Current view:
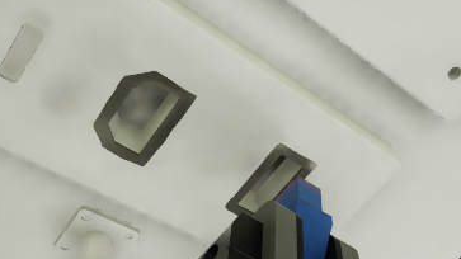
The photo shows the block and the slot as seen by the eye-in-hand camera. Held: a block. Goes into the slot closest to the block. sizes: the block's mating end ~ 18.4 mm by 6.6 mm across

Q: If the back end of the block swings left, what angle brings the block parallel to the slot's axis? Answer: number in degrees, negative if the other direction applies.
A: -8

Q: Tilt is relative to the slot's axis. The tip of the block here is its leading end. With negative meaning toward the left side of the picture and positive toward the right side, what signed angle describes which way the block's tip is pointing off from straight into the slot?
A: +8°

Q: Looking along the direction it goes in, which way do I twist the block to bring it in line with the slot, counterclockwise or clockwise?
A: Twist it 2° clockwise.

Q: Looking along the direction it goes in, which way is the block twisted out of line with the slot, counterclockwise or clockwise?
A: It's twisted 2° counterclockwise out of line.

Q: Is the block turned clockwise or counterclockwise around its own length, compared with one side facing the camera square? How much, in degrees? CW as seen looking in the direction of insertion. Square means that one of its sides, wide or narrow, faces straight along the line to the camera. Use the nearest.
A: 36 degrees clockwise

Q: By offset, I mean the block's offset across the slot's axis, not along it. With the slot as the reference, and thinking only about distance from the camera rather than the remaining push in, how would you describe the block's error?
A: Closer to the camera than the target

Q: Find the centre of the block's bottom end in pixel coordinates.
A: (285, 207)

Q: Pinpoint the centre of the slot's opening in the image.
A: (269, 186)

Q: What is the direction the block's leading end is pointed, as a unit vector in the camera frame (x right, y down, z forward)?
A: [-0.01, -0.62, 0.78]

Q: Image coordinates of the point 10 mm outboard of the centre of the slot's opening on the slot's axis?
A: (274, 211)

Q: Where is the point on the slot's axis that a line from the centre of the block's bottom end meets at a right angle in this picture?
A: (276, 223)

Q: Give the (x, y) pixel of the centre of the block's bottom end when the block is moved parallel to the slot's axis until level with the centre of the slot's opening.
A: (278, 171)

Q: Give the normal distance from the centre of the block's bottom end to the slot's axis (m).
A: 0.0052
